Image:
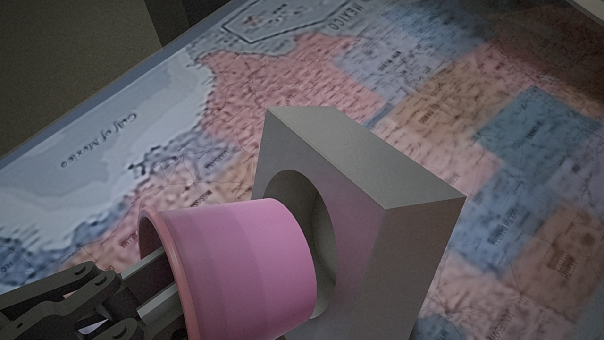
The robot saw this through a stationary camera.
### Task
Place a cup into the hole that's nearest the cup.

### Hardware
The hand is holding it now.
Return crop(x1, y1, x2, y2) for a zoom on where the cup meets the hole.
crop(140, 70, 410, 340)
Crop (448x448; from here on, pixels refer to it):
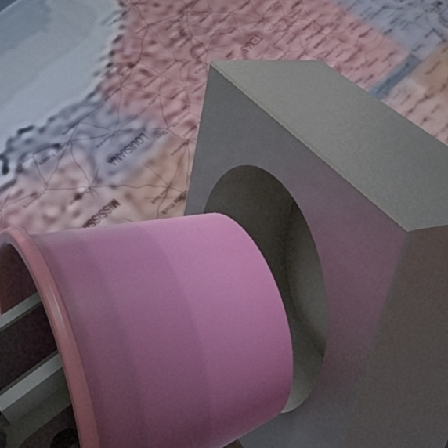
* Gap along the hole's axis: 5 mm
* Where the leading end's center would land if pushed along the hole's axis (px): (253, 311)
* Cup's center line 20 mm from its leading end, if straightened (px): (167, 328)
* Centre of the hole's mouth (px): (253, 287)
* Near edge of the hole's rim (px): (322, 272)

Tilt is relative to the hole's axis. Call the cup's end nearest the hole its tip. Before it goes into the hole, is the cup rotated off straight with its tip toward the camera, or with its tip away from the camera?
It's rotated with its tip toward the camera.

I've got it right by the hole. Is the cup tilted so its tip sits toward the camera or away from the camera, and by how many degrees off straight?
Tip toward the camera, 4°

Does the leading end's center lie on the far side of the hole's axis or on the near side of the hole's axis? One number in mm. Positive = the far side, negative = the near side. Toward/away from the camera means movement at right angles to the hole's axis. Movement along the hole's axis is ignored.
2

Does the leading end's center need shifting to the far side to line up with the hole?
No
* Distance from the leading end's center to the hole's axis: 7 mm
